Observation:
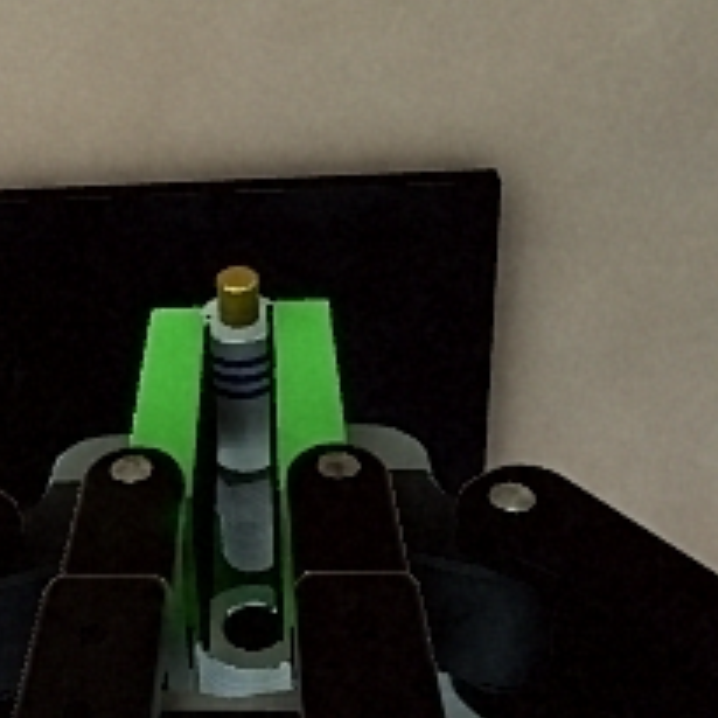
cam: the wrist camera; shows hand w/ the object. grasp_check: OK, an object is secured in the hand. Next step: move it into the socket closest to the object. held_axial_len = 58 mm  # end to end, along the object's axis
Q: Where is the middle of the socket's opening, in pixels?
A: (253, 626)
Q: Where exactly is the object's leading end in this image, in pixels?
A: (252, 550)
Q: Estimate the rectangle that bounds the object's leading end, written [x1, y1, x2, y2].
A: [223, 528, 281, 573]
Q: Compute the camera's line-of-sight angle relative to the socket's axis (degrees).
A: 45.7°
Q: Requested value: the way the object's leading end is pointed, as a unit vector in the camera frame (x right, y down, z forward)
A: [0.07, 0.83, 0.55]
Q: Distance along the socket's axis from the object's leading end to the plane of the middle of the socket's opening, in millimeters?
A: 12.6 mm
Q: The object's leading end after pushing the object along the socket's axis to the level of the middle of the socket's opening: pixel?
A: (255, 606)
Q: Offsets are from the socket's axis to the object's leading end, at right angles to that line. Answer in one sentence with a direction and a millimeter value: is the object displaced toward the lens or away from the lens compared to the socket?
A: It is displaced 4.7 mm away from the lens.
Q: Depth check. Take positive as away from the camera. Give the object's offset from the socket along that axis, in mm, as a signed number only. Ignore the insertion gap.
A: +4.7
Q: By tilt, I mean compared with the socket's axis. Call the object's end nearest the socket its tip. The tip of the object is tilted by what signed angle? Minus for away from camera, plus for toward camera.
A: -8.2°
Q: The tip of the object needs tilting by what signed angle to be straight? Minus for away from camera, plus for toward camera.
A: +8.2°
